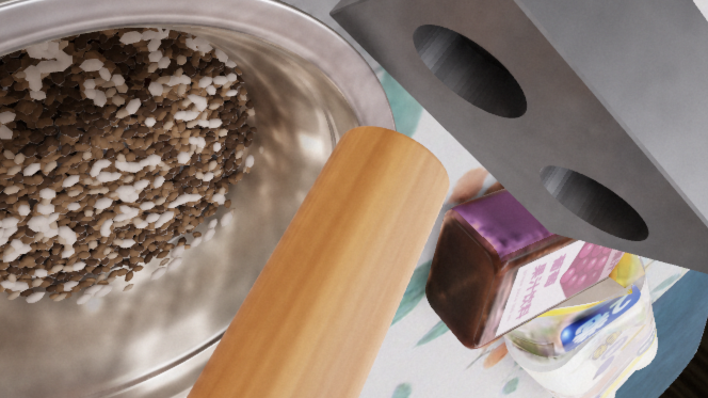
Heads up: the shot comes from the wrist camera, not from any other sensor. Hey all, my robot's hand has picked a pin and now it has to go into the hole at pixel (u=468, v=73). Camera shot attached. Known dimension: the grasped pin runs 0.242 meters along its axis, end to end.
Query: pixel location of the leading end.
(395, 163)
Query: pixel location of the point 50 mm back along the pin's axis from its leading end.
(282, 383)
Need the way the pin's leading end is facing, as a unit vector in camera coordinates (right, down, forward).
[0.34, -0.72, 0.61]
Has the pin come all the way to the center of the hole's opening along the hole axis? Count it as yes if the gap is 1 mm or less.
no
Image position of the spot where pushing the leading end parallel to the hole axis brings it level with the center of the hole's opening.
(447, 96)
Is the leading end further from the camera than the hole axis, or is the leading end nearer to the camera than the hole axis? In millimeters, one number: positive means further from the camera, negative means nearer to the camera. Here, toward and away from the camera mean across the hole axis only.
18.7
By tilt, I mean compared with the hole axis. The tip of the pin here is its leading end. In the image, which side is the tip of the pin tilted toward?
Left
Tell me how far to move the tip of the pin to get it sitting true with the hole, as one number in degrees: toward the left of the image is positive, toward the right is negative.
-9°
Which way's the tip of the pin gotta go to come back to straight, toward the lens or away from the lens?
Toward
